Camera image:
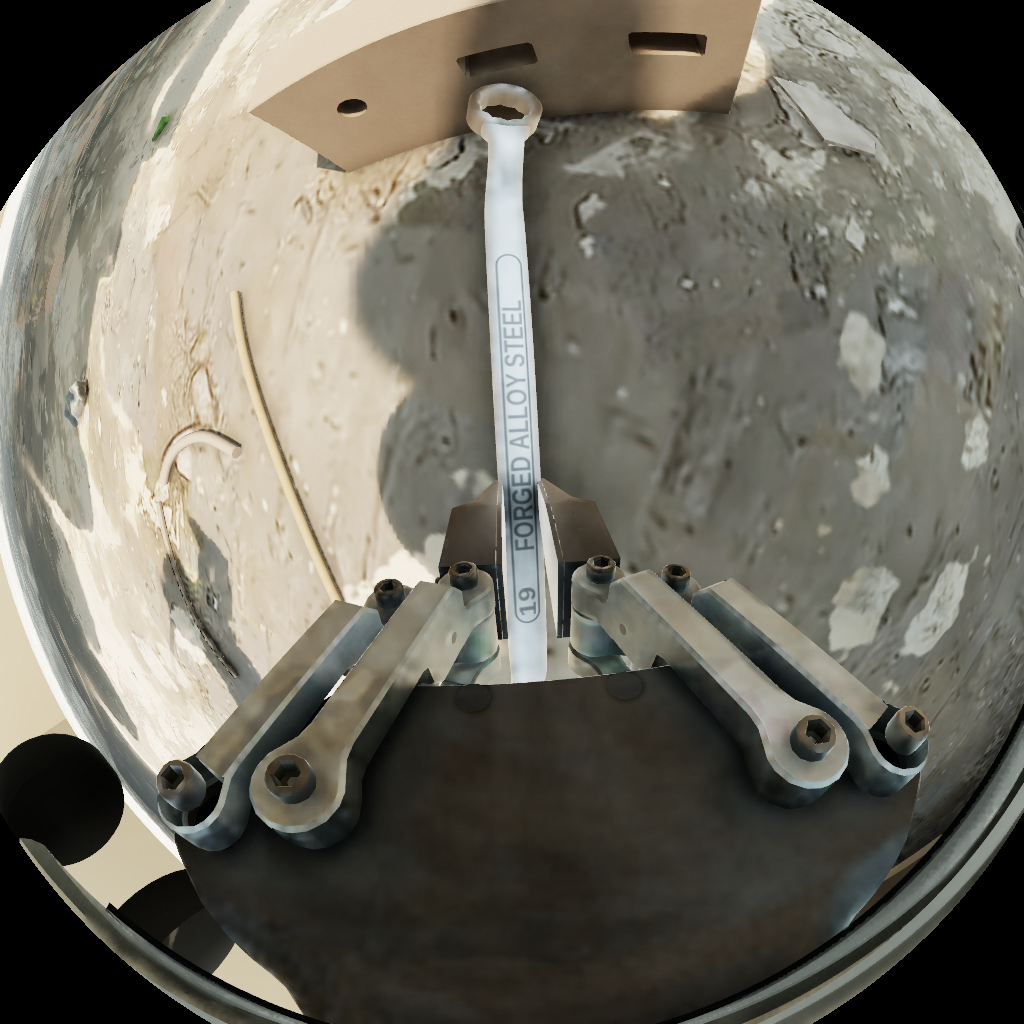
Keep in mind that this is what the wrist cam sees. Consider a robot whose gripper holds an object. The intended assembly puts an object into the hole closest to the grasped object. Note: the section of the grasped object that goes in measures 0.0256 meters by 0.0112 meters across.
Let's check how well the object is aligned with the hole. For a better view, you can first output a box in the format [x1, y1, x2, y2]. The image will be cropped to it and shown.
[360, 0, 690, 330]
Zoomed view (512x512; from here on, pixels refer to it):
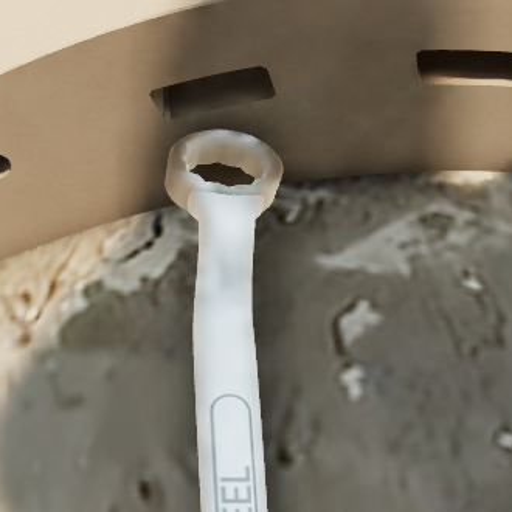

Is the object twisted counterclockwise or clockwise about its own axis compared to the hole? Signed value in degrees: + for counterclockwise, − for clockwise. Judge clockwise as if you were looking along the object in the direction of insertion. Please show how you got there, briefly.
Across its leading end, its midline runs from (195, 140) to (245, 144)
Matched to the hole, that would run from (196, 147) to (245, 137)
So it's rolled about 25° clockwise
Final answer: -25

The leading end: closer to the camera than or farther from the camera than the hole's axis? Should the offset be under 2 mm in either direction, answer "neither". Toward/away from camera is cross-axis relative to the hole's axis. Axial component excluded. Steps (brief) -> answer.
Leading end at (220, 142), hole at (213, 92)
Gap along the axis ≈ 5.1 mm
Pushed straight in, it lands at (219, 129)
Its miss has a component of 37.3 px farther from the camera
Scale that way ≈ 2.65 px/mm
Offset = 37.3 / 2.65 = 14.1 mm
Final answer: Farther

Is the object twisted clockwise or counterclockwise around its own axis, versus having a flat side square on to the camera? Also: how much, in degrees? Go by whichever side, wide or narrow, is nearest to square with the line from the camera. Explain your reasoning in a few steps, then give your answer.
Across its leading end, its midline runs from (195, 140) to (245, 144)
Square to the camera, that would run from (195, 144) to (246, 141)
So it's rolled about 12° clockwise
Final answer: Clockwise, 12°

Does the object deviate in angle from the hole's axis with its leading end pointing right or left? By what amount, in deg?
0°

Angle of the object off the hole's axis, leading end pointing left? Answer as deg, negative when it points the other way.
0

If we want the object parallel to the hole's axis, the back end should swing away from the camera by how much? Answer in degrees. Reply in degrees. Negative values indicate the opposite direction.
4
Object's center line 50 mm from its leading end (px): (231, 288)
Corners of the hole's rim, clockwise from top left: (146, 91), (265, 64), (277, 97), (165, 121)
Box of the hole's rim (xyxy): [146, 64, 277, 121]
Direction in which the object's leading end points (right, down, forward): [-0.05, -0.98, -0.17]
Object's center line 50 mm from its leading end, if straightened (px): (233, 296)
